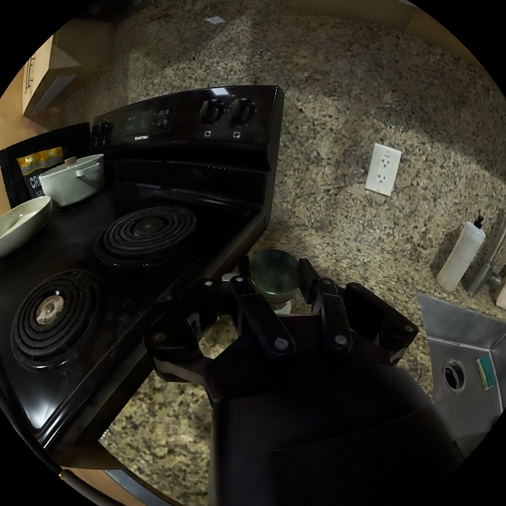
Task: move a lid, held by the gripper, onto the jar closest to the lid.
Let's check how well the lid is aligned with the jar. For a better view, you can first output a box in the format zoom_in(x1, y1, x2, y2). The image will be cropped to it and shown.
zoom_in(210, 240, 310, 340)
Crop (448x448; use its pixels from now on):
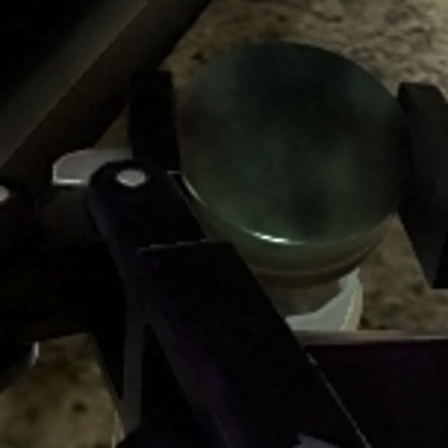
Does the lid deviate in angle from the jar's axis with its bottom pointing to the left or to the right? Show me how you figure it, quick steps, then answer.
Bottom at x=278, y=183
10 mm back along its center line: x=288, y=153
If it were straight, that would be at x=286, y=143
The difference has a component of 3.5 px to the right
At about 5.57 px/mm, that's 3.5 / 5.57 = 0.6 mm
Its top leans asin(0.6 / 10) = 3° that way, so its bottom points to the left
Answer: Left
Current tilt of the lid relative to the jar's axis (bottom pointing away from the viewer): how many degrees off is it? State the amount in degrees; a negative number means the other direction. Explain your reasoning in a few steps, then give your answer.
If it were straight, the lid would be seen about 48° from end-on
It's seen about 34° from end-on
Its top leans 48 - 34 = 14° toward the viewer, so its bottom points away from the viewer
Answer: 14
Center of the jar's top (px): x=265, y=248
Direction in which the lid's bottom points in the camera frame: [-0.09, 0.65, 0.76]
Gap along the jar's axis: 17.8 mm
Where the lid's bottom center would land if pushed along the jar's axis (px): x=266, y=247
